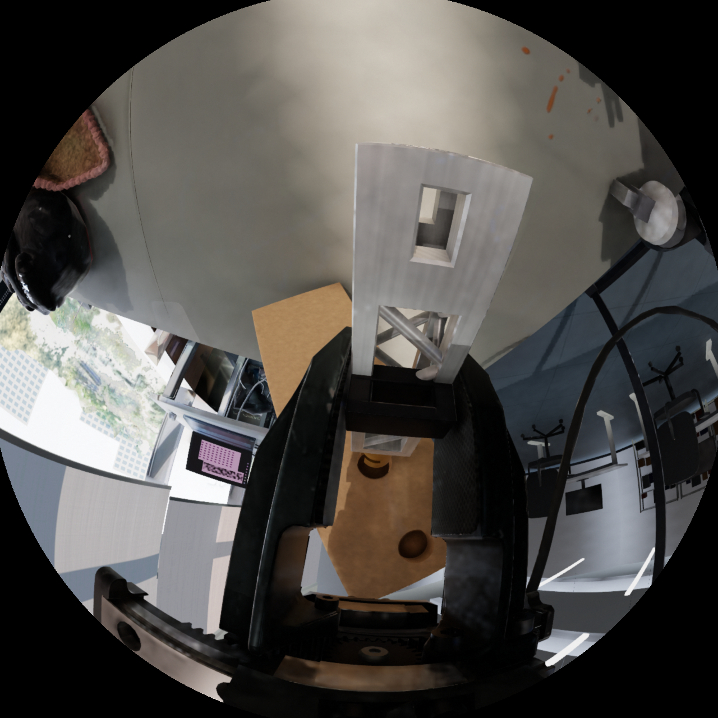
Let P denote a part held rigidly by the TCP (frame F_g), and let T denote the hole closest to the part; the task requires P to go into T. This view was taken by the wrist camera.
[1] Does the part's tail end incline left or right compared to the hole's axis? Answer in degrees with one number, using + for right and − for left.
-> 2.0

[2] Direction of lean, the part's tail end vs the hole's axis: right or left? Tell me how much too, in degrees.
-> Right, 2.0°
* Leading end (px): (375, 453)
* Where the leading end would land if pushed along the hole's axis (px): (374, 458)
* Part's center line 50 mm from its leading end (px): (389, 401)

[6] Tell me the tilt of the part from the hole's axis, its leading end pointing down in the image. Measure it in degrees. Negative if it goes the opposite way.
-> 7.4

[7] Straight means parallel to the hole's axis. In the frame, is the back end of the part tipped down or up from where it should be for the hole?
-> up
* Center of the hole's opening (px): (374, 461)
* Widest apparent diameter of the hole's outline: 35 px
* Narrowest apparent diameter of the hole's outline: 33 px
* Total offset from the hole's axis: 2.0 mm
